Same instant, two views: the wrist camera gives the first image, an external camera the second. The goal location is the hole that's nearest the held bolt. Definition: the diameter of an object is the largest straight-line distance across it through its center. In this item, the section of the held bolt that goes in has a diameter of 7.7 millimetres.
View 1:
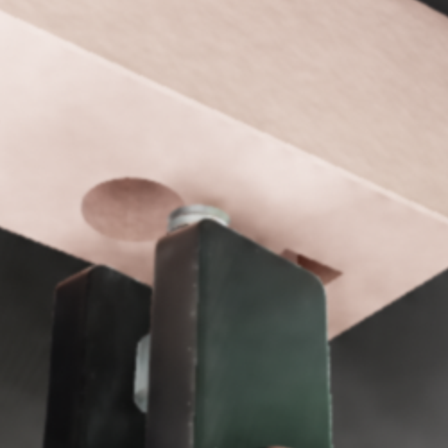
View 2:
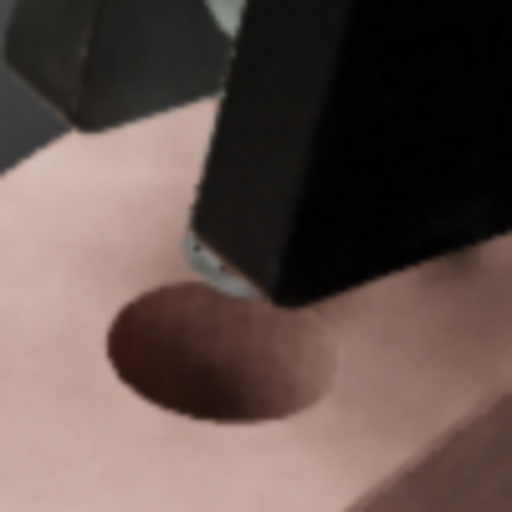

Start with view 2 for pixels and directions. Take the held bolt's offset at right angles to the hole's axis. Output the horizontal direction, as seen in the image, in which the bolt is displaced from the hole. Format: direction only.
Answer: right
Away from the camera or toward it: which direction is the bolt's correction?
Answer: Toward the camera.
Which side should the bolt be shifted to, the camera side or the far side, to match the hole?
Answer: The camera side, 8 mm.
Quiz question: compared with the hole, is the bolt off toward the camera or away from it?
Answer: Away from it
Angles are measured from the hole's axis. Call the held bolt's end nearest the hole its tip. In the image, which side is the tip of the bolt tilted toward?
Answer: Left
